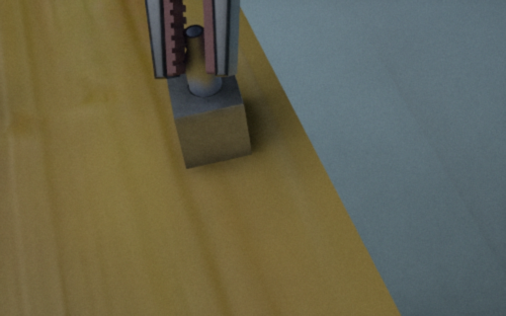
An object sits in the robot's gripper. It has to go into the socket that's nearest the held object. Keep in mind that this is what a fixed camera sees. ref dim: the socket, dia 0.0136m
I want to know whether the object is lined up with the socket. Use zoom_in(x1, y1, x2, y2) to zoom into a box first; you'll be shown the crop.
zoom_in(130, 10, 280, 160)
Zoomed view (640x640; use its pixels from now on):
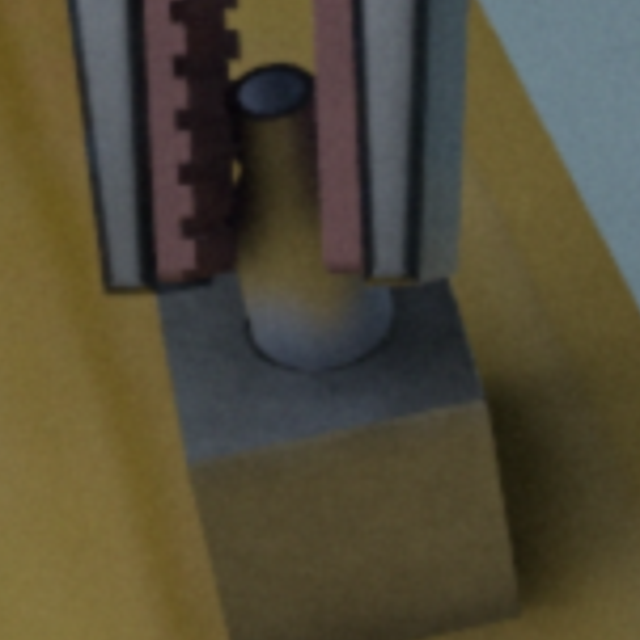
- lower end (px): (323, 321)
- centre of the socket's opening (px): (325, 318)
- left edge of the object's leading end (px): (253, 336)
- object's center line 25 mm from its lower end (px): (271, 91)
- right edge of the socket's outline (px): (405, 303)
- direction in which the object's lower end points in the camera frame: [0.12, 0.65, 0.75]
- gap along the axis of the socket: 1.1 mm
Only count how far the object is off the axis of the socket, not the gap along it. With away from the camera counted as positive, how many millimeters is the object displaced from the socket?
-1.7 mm
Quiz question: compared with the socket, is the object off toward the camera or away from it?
Toward it
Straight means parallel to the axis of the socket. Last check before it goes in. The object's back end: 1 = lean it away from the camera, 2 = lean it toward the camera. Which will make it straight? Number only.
1
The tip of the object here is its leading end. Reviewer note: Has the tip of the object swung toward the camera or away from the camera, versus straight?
The tip has swung 4° away from the camera.
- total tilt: 5°
